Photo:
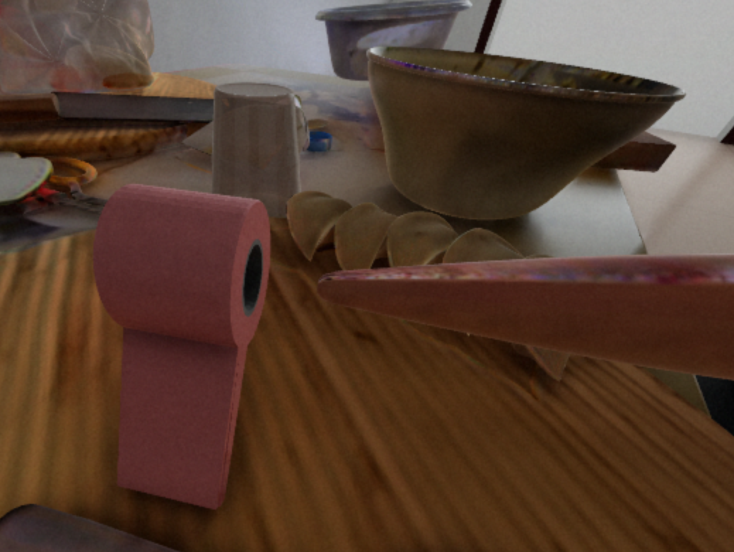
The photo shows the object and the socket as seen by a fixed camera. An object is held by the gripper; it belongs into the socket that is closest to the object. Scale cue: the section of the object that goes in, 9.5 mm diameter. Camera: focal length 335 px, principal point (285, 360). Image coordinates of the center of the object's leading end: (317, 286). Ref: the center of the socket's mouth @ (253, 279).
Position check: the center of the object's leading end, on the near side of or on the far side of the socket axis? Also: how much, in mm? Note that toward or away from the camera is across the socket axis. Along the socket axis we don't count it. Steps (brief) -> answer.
Leading end at (317, 286), socket at (253, 279)
Gap along the axis ≈ 15.1 mm
Pushed straight in, it lands at (253, 276)
Its miss has a component of 0.3 px to the near side
Scale that way ≈ 1.06 px/mm
Offset = 0.3 / 1.06 = 0.3 mm
=> Near side, 0.3 mm
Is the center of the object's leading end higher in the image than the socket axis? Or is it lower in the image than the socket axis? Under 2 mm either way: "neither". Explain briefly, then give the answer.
Leading end at (317, 286), socket at (253, 279)
Gap along the axis ≈ 15.1 mm
Pushed straight in, it lands at (253, 276)
Its miss has a component of 2.5 px toward the top of the picture
Scale that way ≈ 4.4 px/mm
Offset = 2.5 / 4.4 = 0.6 mm
=> neither
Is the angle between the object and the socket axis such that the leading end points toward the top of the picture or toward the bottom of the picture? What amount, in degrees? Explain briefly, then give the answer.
Leading end at (317, 286)
50 mm back along its center line: (556, 304)
If it were straight, that would be at (552, 323)
The difference has a component of 19.8 px toward the top of the picture
At about 5.0 px/mm, that's 19.8 / 5.0 = 4.0 mm
Its rear end leans asin(4.0 / 50) = 5° that way, so its leading end points toward the bottom of the picture
=> Down, 5 deg
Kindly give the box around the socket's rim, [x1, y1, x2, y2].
[243, 244, 262, 311]
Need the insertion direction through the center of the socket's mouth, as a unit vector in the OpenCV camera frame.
[-0.98, -0.18, 0.12]
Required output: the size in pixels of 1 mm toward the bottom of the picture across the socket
4.4
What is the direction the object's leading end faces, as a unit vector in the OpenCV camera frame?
[-0.99, -0.10, 0.12]
